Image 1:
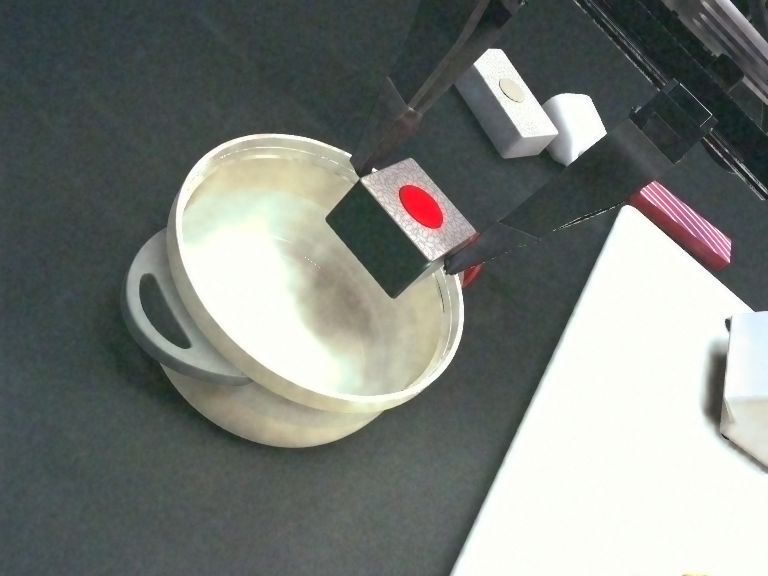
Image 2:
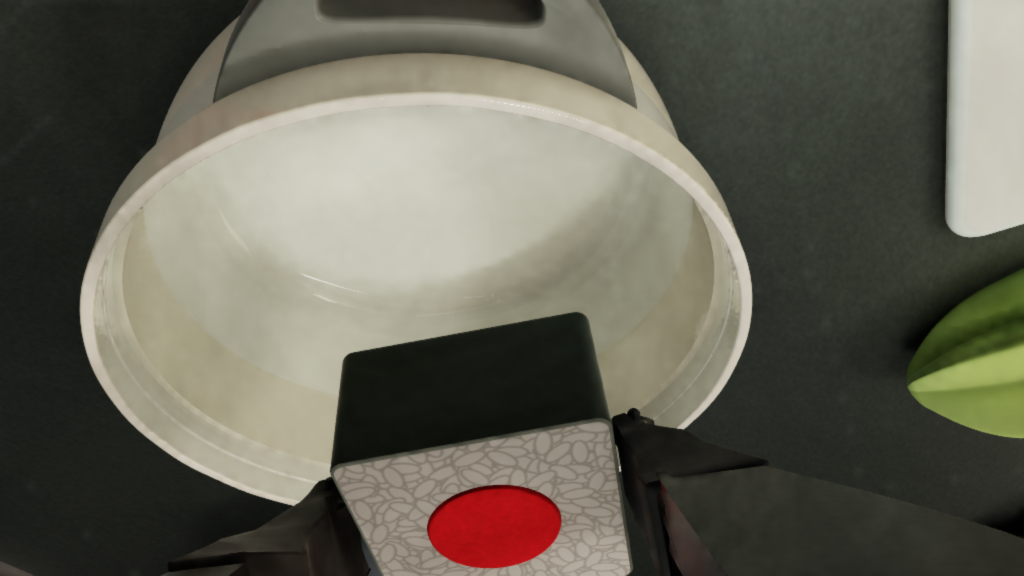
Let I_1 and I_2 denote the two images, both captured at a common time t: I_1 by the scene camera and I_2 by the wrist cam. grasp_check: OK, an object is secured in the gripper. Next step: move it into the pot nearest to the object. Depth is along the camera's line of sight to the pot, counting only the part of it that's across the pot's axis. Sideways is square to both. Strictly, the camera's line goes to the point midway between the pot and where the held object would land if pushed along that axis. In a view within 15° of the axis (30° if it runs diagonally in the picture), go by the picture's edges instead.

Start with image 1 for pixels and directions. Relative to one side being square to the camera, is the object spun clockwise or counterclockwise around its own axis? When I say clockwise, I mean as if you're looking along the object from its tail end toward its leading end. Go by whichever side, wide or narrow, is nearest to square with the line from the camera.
clockwise

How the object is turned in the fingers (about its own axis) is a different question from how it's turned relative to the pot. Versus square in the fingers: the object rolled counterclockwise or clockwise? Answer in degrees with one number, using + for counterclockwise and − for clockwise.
-1

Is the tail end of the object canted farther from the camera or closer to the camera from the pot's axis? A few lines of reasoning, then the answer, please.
If it were straight, the object would be seen about 49° from end-on
It's seen about 57° from end-on
Its tail end leans 57 - 49 = 8° farther from the camera, so its leading end points closer to the camera
Answer: farther

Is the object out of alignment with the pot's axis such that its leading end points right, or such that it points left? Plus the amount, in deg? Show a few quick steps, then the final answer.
Leading end at (383, 245)
20 mm back along its center line: (417, 210)
If it were straight, that would be at (412, 212)
The difference has a component of 3.0 px right
At about 2.95 px/mm, that's 3.0 / 2.95 = 1.0 mm
Its tail end leans asin(1.0 / 20) = 3° that way, so its leading end points left
Answer: left, 3°
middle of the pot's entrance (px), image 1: (331, 256)
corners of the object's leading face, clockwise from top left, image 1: (321, 220), (375, 195), (439, 269), (391, 302)
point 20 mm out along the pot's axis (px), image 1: (357, 224)
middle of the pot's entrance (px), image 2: (430, 365)
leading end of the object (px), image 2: (486, 410)
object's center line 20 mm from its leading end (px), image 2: (494, 515)
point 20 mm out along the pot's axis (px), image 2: (433, 463)
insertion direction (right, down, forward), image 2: [-0.08, -0.74, 0.67]
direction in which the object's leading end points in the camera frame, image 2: [-0.08, -0.63, 0.77]
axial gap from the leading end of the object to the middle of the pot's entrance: 16.1 mm
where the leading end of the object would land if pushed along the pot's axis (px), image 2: (480, 332)
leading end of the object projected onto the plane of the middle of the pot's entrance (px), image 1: (361, 270)

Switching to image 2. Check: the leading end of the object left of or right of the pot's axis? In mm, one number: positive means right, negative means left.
8.9

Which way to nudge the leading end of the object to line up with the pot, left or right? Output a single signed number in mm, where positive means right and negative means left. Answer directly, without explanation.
-8.9

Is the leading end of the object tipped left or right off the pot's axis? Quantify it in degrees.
0°

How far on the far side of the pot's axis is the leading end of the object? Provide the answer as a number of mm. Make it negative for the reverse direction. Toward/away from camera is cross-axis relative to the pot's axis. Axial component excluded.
-8.7

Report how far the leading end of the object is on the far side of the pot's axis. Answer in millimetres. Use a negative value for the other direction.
-8.7
